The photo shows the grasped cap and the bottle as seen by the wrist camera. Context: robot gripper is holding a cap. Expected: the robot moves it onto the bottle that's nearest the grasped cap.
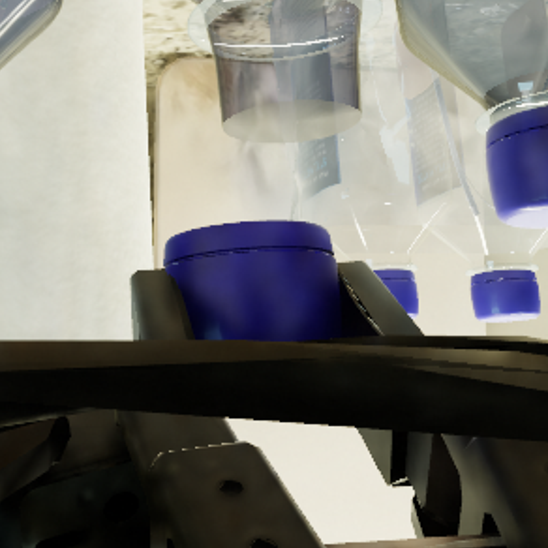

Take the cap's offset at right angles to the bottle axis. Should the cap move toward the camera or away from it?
toward
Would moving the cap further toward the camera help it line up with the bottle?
Yes
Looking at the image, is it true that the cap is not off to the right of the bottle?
Yes
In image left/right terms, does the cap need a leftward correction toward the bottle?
No
